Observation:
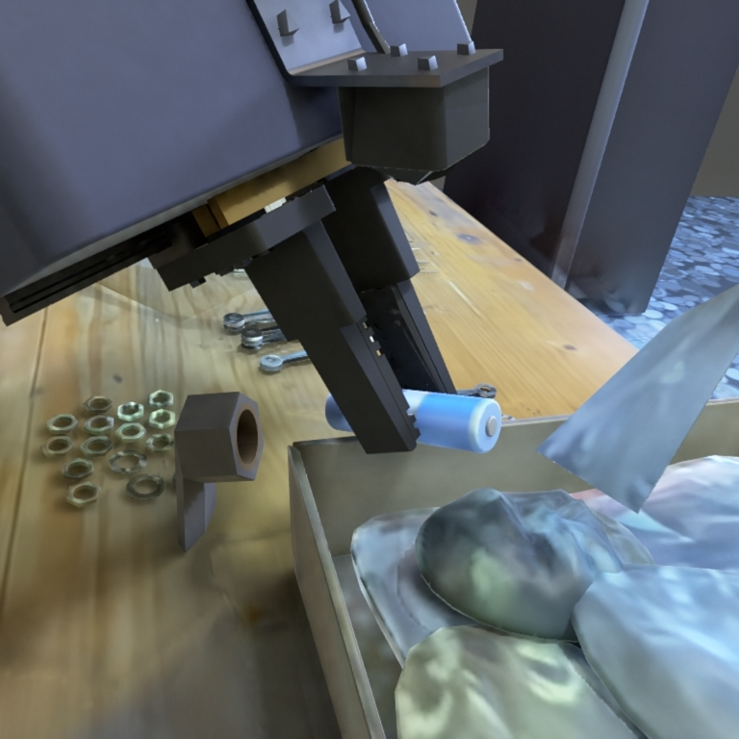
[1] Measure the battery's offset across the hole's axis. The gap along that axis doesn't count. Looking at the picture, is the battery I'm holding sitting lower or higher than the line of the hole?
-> higher
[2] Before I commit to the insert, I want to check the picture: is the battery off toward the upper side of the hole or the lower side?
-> It's off toward the upper side in the picture.
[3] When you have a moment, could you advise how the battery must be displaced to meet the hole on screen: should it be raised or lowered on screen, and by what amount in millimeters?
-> Lowered, 7.5 mm
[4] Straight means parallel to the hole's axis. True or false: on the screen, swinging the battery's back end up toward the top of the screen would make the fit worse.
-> False
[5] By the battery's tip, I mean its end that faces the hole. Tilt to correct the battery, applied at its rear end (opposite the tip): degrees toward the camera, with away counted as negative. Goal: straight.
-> -26°
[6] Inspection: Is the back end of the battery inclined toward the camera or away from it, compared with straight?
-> The back end is inclined 26° toward the camera.
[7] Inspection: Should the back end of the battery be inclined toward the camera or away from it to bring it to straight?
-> The back end should be inclined 26° away from the camera.
